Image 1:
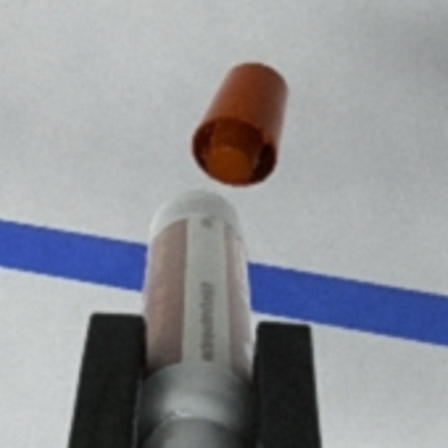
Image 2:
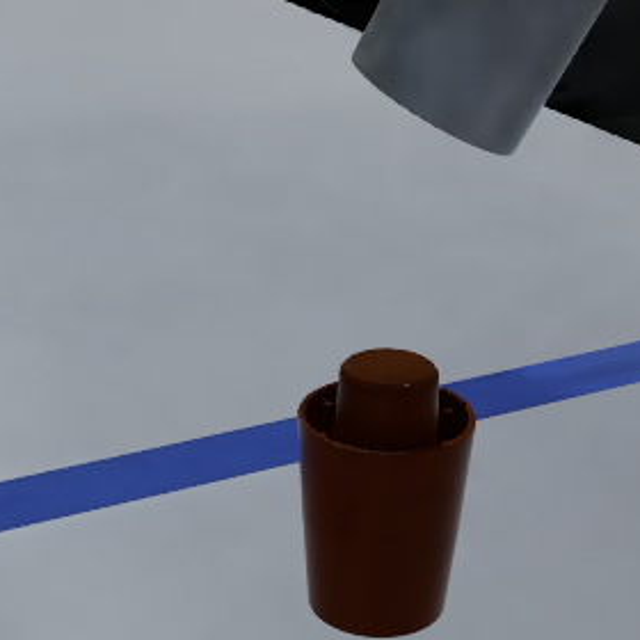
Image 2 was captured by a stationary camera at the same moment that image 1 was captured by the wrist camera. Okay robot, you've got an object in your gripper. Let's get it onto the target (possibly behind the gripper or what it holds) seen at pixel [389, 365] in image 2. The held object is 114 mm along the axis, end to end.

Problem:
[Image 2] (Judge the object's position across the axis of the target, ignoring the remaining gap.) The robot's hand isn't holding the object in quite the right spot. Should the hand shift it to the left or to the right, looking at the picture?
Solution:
It should shift it to the left.
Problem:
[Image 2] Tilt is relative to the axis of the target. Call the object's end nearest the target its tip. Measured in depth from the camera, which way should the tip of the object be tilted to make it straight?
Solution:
Away from the camera
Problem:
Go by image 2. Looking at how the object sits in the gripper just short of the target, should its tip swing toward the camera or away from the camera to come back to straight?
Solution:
Its tip should swing 4° away from the camera.
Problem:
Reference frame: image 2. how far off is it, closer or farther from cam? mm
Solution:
farther, 2.3 mm
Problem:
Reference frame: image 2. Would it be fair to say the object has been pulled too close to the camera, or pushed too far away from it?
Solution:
pushed
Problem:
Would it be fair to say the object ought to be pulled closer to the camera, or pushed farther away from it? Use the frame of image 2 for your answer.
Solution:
pulled
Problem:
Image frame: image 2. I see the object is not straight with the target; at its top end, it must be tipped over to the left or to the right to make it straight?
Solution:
It must be tipped to the left.
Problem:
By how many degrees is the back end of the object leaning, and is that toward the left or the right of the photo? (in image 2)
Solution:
27°, toward the right.
